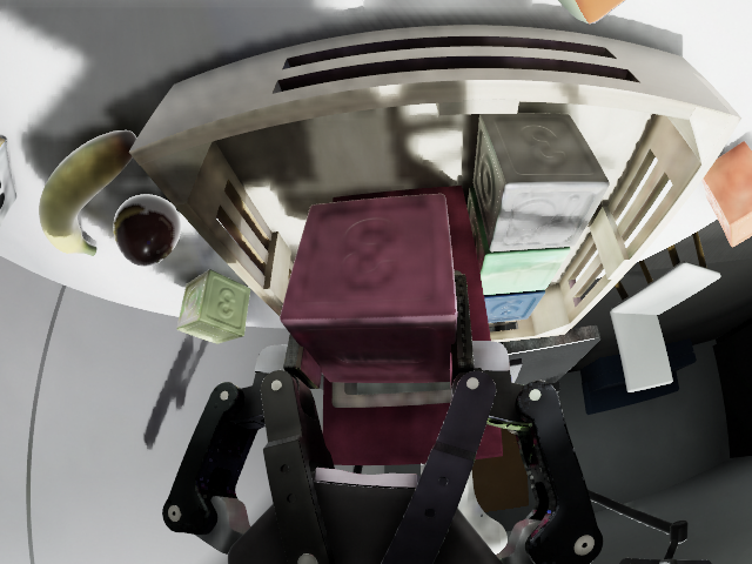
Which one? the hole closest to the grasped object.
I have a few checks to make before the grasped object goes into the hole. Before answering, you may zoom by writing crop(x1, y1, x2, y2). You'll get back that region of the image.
crop(290, 190, 570, 470)
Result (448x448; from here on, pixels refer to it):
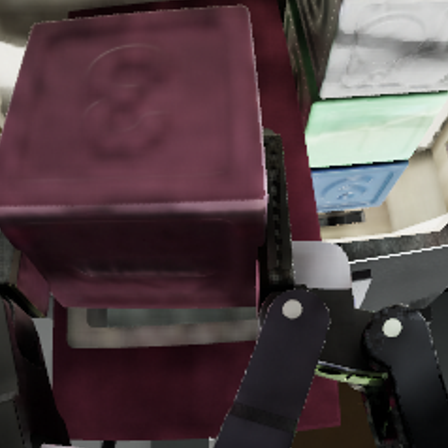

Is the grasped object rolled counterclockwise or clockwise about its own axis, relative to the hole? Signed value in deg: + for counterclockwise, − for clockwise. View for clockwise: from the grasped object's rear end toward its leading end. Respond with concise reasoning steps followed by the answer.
Across its leading end, its midline runs from (73, 224) to (256, 219)
Matched to the hole, that would run from (72, 228) to (255, 214)
So it's rolled about 3° clockwise
Answer: -3

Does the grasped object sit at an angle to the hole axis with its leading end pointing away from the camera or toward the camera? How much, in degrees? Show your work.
If it were straight, the grasped object would be seen about 20° from end-on
It's seen about 30° from end-on
Its rear end leans 30 - 20 = 10° away from the camera, so its leading end points toward the camera
Answer: Toward, 10 degrees

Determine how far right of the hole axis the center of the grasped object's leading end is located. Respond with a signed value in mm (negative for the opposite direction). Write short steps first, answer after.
Leading end at (162, 222), hole at (177, 233)
Gap along the axis ≈ 12.8 mm
Pushed straight in, it lands at (166, 236)
Its miss has a component of 10.8 px left
Scale that way ≈ 3.26 px/mm
Offset = 10.8 / 3.26 = 3.3 mm
Answer: -3.3
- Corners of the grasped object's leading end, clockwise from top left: (84, 151), (251, 143), (260, 308), (61, 308)
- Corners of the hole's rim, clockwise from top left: (89, 158), (257, 145), (276, 317), (87, 327)
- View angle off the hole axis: 18 degrees
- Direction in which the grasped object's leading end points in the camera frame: [0.17, 0.59, 0.79]
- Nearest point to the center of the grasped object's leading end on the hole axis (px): (174, 220)
